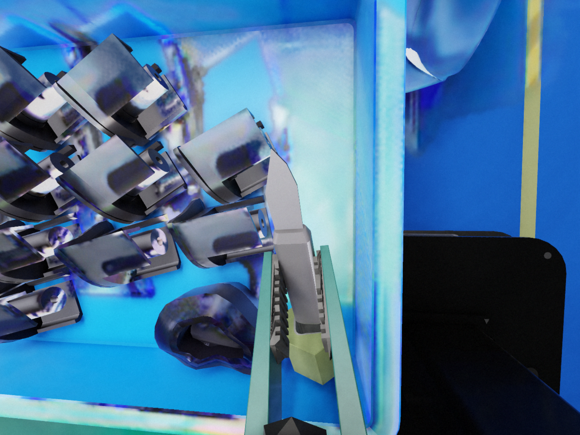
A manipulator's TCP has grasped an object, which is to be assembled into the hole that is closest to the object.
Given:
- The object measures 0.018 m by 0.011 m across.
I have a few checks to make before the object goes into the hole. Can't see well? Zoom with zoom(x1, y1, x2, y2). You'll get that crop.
zoom(230, 240, 350, 360)
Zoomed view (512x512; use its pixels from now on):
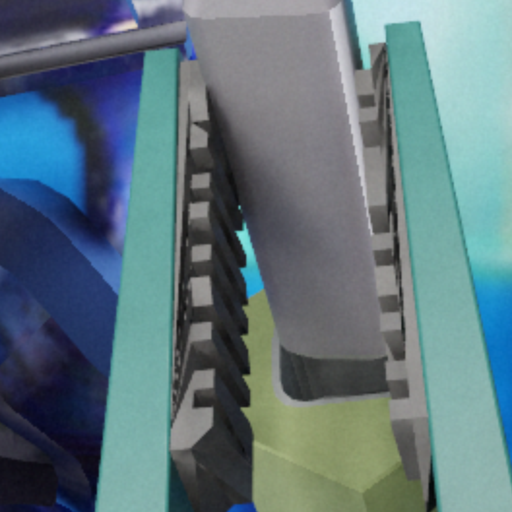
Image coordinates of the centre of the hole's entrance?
(351, 351)
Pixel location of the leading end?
(345, 333)
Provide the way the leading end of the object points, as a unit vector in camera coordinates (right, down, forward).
[0.17, 0.77, 0.62]
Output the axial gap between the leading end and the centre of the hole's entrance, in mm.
4
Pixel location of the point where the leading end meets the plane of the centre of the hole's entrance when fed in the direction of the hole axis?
(349, 349)
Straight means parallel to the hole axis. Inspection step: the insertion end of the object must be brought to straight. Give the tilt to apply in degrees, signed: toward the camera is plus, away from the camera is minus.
5°
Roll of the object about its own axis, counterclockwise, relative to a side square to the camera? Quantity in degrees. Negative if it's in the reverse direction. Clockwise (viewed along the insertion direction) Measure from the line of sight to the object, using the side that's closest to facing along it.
-15
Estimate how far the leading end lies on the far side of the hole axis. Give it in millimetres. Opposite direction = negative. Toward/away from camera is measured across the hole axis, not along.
0
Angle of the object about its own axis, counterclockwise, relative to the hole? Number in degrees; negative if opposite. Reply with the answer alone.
-7
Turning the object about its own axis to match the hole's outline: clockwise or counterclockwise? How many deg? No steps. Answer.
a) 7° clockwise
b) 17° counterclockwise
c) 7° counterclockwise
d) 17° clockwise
c
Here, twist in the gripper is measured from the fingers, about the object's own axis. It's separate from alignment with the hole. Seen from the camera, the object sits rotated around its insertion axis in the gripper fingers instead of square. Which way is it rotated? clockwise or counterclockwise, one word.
clockwise
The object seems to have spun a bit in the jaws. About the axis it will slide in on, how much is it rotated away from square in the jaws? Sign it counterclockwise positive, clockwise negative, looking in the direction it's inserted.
-6°
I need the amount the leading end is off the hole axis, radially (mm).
0
